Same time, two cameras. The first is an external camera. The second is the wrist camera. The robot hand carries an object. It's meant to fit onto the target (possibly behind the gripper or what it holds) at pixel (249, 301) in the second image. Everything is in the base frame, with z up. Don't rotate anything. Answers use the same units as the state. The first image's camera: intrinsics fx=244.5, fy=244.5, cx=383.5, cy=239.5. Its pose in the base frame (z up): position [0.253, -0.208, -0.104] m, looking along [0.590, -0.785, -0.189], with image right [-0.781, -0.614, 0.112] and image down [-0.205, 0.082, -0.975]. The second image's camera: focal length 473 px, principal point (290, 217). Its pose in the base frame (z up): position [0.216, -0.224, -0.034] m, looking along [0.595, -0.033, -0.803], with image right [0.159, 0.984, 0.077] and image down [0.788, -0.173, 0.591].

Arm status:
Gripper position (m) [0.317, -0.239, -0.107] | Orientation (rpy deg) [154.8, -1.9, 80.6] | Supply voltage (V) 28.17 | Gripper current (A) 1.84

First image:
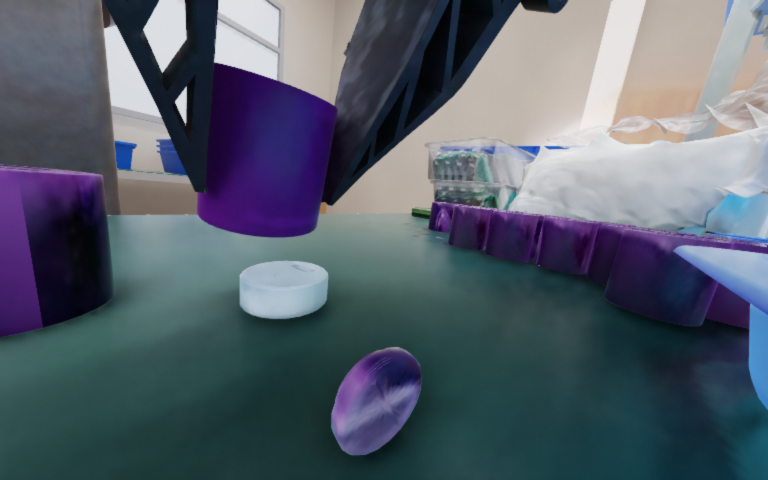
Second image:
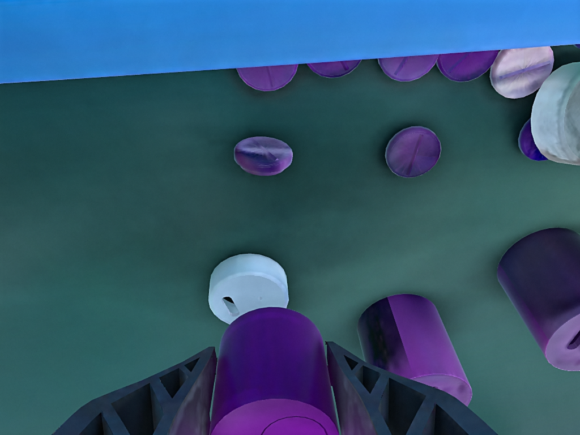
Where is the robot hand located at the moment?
[0.317, -0.239, -0.107]
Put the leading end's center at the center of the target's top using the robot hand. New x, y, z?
[0.314, -0.244, -0.122]
